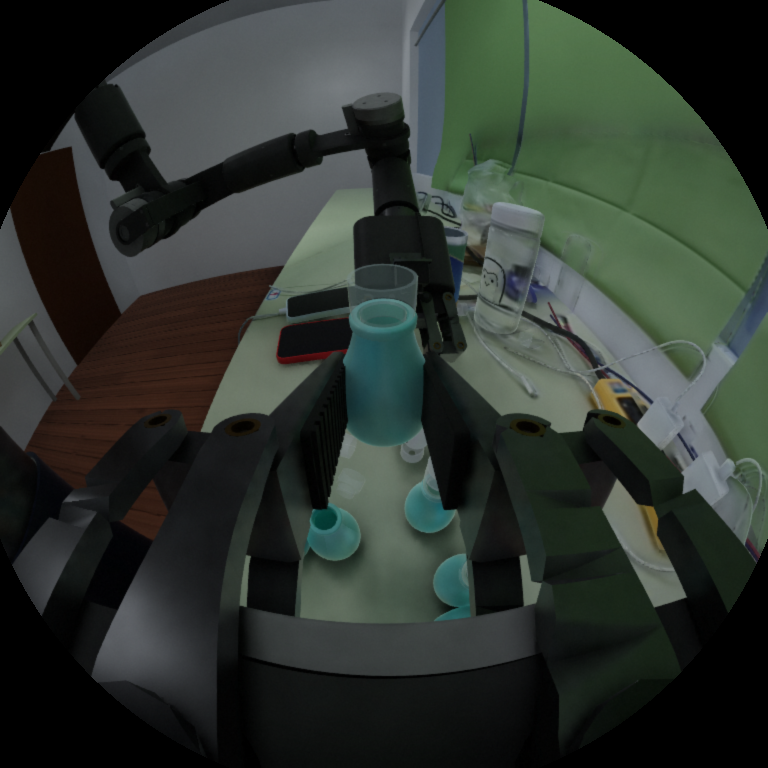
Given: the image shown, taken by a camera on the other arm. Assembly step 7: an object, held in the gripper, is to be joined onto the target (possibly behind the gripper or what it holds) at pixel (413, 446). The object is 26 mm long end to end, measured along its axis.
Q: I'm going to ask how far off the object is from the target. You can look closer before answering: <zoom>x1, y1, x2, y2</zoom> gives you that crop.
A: <zoom>370, 390, 470, 490</zoom>
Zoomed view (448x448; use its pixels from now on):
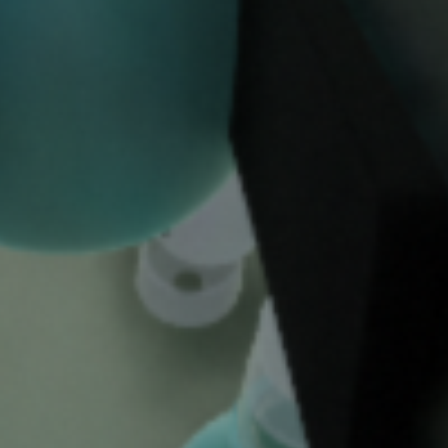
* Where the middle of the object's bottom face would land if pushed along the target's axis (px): [204, 253]
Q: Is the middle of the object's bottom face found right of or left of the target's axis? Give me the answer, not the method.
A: Right
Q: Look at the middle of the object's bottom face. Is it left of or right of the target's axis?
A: Right
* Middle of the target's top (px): [192, 252]
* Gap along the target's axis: 10.5 mm
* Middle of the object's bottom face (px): [209, 221]
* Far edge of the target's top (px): [199, 210]
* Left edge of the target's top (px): [141, 244]
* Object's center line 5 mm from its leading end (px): [209, 205]
